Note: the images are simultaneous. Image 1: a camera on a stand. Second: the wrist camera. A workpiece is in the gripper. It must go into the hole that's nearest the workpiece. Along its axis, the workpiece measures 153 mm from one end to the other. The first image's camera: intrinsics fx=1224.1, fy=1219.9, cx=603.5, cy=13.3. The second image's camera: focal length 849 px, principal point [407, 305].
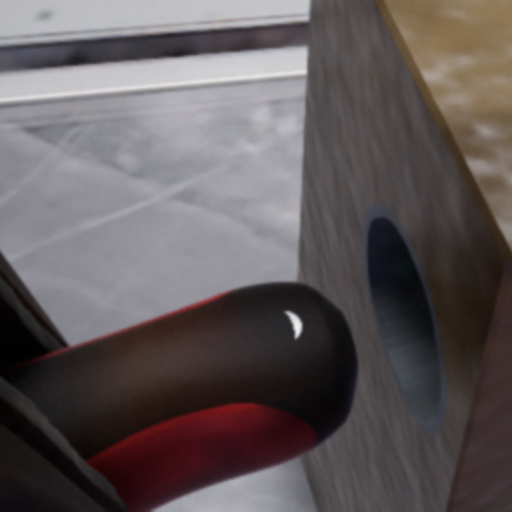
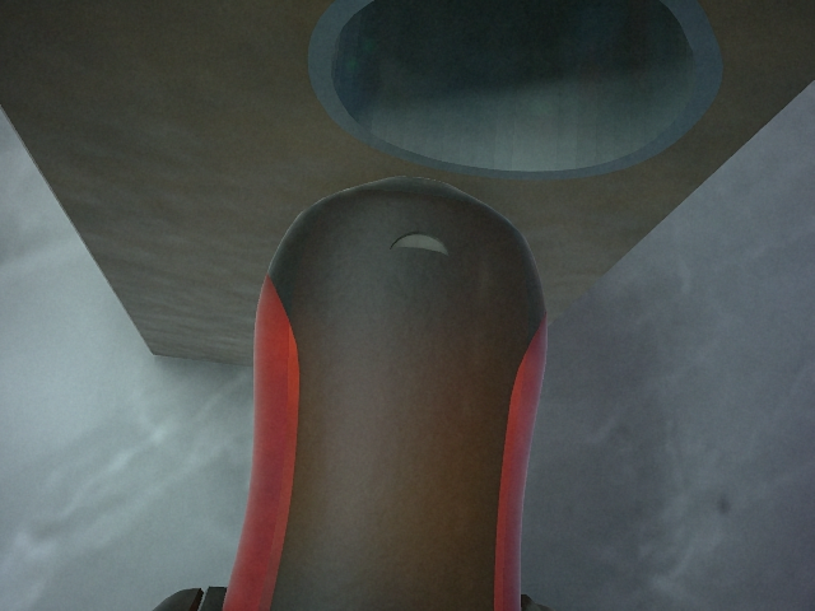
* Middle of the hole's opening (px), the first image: [402, 317]
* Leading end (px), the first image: [349, 341]
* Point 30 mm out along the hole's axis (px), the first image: [115, 406]
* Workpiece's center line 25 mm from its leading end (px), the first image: [126, 424]
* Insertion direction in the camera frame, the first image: [0.87, -0.18, 0.45]
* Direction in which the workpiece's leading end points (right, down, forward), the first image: [0.89, -0.26, 0.38]
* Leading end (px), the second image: [415, 197]
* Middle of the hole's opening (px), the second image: [510, 88]
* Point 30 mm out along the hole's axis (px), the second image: [476, 581]
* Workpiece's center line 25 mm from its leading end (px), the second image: [377, 555]
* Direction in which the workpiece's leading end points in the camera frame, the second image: [0.10, -0.97, 0.21]
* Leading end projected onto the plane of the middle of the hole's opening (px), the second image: [420, 147]
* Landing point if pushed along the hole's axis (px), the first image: [382, 330]
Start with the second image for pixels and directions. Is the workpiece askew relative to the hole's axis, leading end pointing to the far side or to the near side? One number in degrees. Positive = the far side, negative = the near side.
-6
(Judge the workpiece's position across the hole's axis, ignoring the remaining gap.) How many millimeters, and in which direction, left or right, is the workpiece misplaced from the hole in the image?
6 mm, left
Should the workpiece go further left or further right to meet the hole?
right
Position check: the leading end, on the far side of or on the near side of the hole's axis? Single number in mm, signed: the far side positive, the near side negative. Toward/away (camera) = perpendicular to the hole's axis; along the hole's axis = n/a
9
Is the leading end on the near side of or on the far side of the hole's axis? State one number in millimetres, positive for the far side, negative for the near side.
9
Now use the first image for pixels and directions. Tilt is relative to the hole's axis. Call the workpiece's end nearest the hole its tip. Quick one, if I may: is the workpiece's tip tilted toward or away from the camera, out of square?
Toward
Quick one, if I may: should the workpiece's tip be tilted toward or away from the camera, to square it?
Away
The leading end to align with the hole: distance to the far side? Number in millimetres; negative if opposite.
-10
